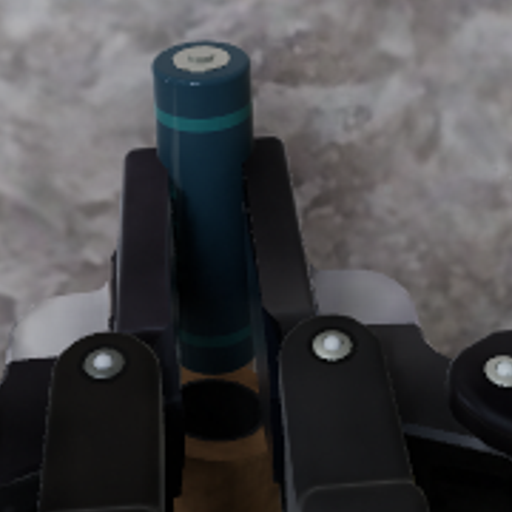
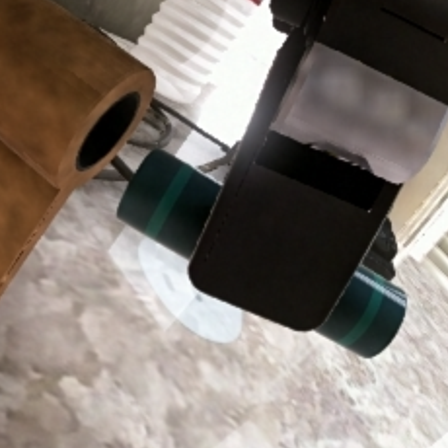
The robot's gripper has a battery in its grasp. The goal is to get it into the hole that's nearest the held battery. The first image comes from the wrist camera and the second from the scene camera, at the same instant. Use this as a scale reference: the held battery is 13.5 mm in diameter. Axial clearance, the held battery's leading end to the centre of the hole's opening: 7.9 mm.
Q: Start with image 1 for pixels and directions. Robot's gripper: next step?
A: Swing the battery's rear end 7 deg to the right and 7 deg further from the camera, pivoting on its leading end. Move the battery 0.7 mm to the right and 4.0 mm nearer to the camera. Then push it straight in.
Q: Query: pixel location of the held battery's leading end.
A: x=216, y=349
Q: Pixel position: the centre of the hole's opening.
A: x=215, y=409
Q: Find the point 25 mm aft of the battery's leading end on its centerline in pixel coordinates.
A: x=209, y=211
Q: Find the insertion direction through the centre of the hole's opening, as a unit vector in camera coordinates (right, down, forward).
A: [-0.11, 0.95, 0.31]
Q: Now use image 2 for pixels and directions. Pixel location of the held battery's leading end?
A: x=133, y=181
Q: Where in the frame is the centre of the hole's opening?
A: x=108, y=132
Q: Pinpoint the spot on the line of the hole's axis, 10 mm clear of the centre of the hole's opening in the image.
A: x=156, y=169
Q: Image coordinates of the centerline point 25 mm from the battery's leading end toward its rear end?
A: x=267, y=257
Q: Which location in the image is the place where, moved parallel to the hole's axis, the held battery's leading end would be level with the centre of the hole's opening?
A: x=97, y=152
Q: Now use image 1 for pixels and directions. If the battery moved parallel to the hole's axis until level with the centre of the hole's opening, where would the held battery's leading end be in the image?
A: x=212, y=393
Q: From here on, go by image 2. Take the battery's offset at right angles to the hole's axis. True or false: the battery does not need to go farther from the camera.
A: True
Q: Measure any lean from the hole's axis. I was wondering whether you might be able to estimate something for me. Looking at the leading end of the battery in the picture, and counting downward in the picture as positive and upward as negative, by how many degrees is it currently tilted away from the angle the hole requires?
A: +9°
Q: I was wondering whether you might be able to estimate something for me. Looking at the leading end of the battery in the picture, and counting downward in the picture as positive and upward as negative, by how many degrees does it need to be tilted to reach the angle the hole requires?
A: -9°
